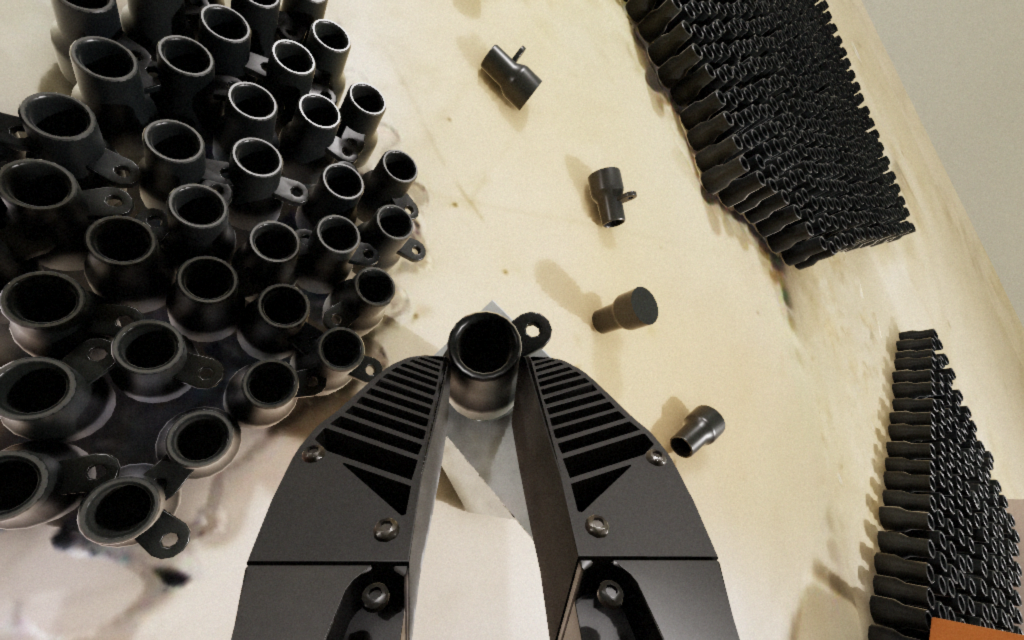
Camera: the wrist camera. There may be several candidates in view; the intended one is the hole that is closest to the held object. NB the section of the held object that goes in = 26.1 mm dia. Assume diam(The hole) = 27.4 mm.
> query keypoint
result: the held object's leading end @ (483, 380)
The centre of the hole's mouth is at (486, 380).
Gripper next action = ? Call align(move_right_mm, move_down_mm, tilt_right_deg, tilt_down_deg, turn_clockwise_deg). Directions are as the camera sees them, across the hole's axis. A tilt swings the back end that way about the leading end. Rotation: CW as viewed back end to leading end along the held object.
align(0.2, -0.6, -14, 3, 0)
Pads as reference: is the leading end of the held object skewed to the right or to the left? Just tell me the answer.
Right
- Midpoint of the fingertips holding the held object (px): (483, 386)
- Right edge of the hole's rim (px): (526, 379)
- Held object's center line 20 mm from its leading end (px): (483, 365)
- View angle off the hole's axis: 16°
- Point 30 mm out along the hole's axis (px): (462, 363)
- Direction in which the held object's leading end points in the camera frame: [-0.07, 0.34, 0.94]
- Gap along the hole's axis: 4.1 mm
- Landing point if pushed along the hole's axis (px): (485, 382)
